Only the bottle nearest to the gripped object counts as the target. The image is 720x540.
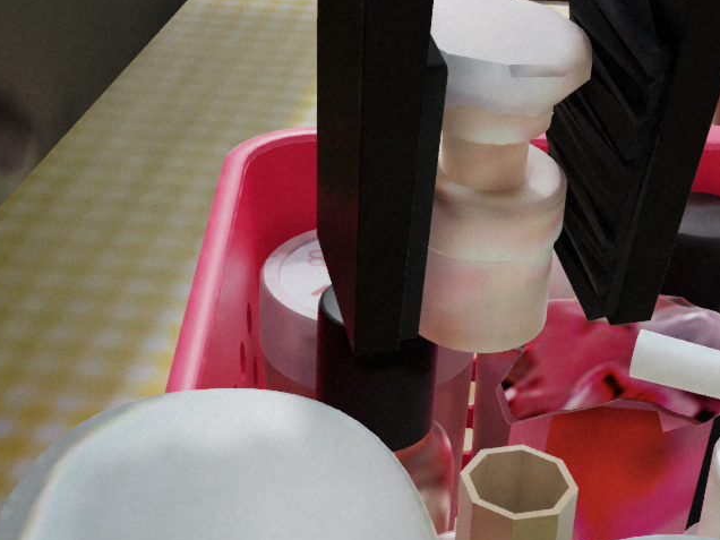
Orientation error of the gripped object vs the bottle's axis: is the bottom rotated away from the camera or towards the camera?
away
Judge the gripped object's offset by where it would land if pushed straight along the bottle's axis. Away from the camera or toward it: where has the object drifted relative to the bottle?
Away from it
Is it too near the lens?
No
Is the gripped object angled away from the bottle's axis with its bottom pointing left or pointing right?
left
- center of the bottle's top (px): (518, 479)
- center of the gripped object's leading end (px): (472, 306)
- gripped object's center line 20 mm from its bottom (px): (485, 199)
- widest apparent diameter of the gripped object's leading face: 148 px
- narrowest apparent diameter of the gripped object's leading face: 87 px
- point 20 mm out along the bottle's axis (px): (528, 383)
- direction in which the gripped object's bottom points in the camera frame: [-0.06, 0.84, 0.54]
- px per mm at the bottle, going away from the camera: 3.7
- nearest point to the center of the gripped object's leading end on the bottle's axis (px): (535, 315)
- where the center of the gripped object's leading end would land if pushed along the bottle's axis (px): (460, 470)
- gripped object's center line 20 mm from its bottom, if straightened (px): (480, 194)
